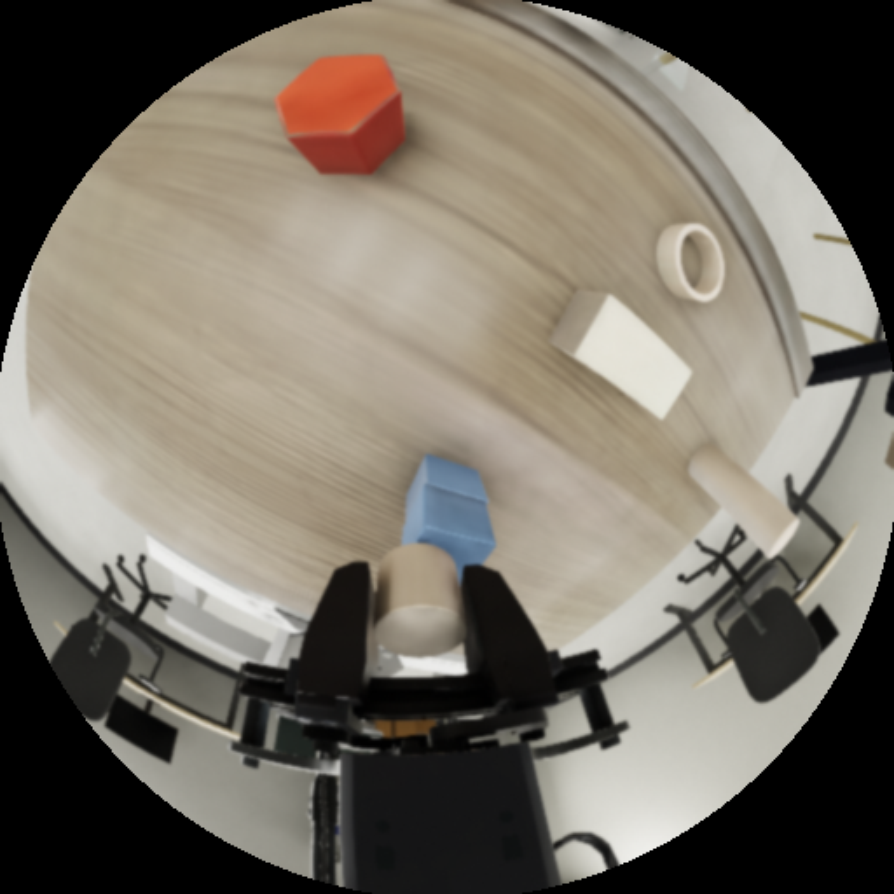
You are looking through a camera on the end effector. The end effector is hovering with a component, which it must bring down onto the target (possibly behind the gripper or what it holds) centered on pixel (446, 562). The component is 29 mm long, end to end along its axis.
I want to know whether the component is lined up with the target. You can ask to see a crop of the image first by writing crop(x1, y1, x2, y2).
crop(270, 500, 560, 790)
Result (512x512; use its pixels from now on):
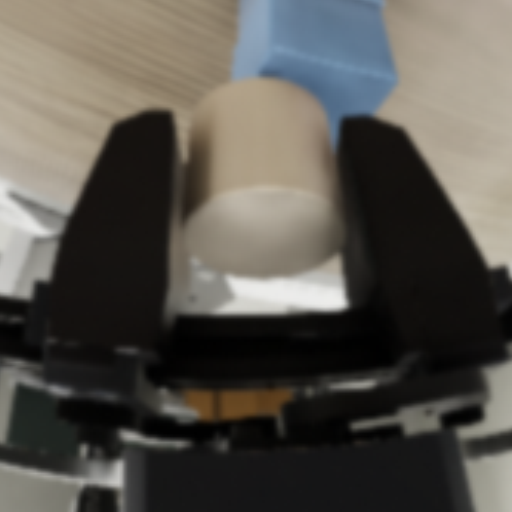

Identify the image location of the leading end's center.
[259, 127]

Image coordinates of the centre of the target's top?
[311, 110]

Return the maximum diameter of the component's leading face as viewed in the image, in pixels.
137 px

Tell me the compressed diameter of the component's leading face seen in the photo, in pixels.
96 px

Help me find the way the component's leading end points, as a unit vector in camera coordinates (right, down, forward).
[-0.11, -0.36, 0.93]

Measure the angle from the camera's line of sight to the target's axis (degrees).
50°

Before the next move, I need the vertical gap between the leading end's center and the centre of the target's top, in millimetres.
4.6 mm

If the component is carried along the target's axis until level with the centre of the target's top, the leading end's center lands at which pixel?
[258, 111]

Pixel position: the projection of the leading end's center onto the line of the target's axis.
[312, 127]

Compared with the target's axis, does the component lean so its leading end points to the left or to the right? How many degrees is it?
Left, 2°

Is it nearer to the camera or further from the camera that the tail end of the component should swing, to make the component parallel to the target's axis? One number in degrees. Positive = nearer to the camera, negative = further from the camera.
-8

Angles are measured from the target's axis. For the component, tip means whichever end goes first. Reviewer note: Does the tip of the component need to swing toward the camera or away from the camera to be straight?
The tip needs to swing 8° toward the camera.

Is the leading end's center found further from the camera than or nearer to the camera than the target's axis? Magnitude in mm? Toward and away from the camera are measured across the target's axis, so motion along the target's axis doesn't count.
Nearer, 0.6 mm
